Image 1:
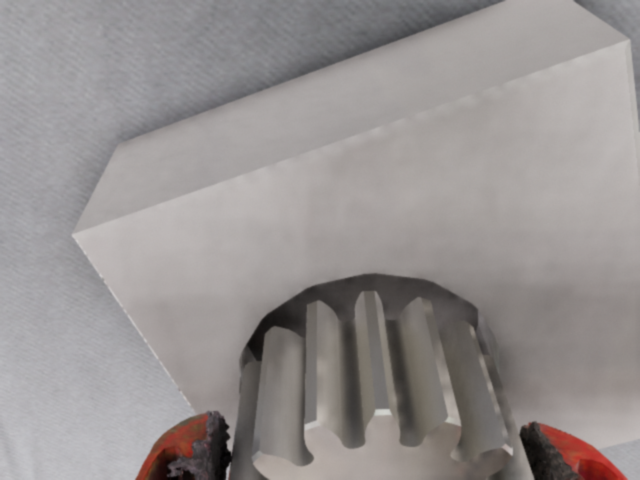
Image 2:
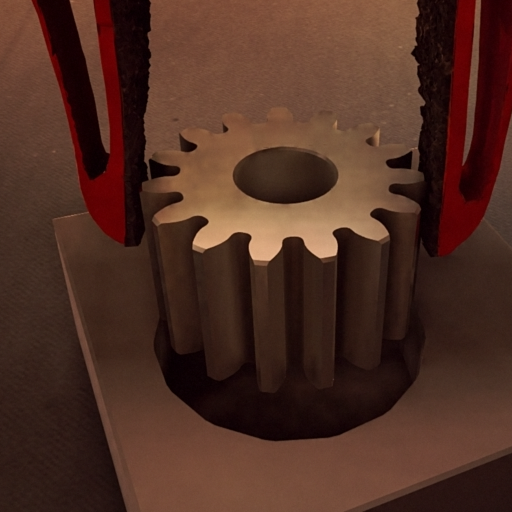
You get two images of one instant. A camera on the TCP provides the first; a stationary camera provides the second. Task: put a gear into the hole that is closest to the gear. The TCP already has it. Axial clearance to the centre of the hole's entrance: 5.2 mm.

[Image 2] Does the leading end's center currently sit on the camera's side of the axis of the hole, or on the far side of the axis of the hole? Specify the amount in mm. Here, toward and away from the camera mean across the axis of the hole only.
Far side, 2.1 mm
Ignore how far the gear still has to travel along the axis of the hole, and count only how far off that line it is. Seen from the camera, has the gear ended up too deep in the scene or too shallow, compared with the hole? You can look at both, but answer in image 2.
Too deep
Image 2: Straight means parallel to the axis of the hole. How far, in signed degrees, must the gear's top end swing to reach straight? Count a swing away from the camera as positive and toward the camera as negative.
-2.1°
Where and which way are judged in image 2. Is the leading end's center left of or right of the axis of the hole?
Left
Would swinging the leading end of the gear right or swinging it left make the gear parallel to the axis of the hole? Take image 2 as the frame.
Left
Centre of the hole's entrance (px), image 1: (369, 379)
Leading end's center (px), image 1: (368, 392)
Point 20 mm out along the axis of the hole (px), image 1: (382, 475)
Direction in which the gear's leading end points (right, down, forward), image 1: [0.00, -0.51, 0.86]
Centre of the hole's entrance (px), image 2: (292, 329)
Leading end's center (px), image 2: (288, 299)
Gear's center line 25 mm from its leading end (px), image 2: (285, 174)
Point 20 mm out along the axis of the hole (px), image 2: (295, 240)
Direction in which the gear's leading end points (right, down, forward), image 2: [-0.05, 0.78, 0.62]
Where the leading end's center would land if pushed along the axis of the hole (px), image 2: (288, 320)
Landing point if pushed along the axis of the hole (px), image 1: (365, 370)
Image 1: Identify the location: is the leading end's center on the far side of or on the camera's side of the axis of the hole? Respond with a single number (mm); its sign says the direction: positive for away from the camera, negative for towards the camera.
-2.2
